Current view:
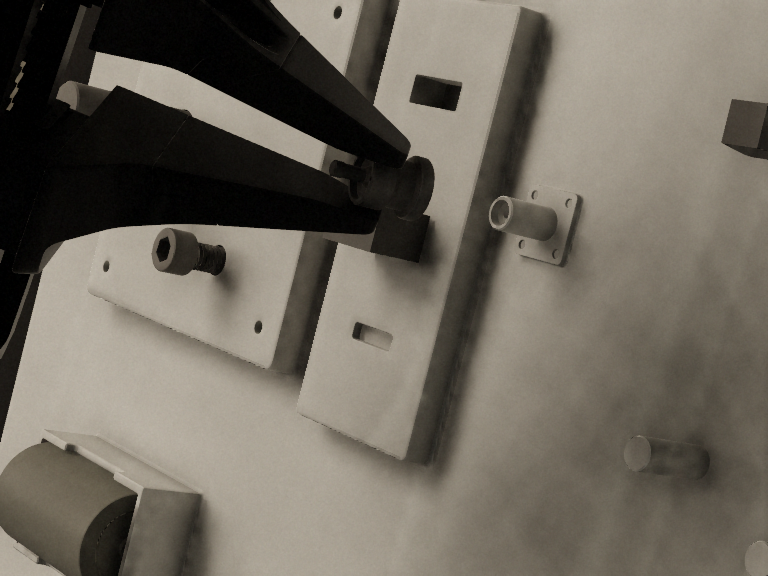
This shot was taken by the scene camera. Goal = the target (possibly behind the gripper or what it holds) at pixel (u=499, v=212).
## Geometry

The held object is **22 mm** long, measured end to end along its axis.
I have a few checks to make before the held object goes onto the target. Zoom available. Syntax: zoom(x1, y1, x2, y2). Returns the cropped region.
zoom(330, 80, 590, 340)
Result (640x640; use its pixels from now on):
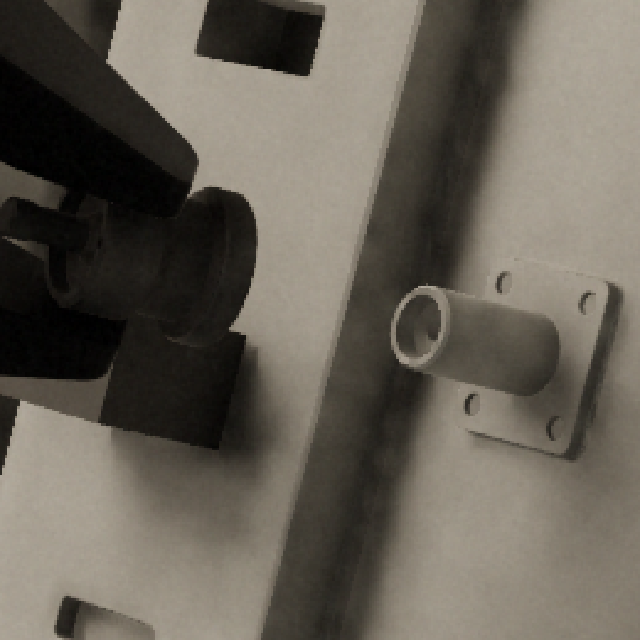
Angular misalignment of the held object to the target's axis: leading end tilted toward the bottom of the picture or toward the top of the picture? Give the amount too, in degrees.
0 degrees
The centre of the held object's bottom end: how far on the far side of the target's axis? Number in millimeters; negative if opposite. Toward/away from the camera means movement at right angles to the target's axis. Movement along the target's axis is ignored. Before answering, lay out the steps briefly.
Leading end at [221, 271], target at [418, 326]
Gap along the axis ≈ 25.6 mm
Pushed straight on, it lands at [423, 322]
Its miss has a component of 4.1 px to the near side
Scale that way ≈ 6.9 px/mm
Offset = 4.1 / 6.9 = 0.6 mm
=> -0.6
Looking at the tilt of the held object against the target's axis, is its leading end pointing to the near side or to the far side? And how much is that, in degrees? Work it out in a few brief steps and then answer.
If it were straight, the held object would be seen about 51° from end-on
It's seen about 65° from end-on
Its tail end leans 65 - 51 = 14° to the far side, so its leading end points to the near side
=> near side, 14 degrees
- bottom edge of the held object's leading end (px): [201, 348]
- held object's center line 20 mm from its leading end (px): [26, 221]
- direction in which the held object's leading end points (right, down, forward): [0.89, 0.20, 0.41]
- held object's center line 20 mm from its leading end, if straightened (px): [52, 228]
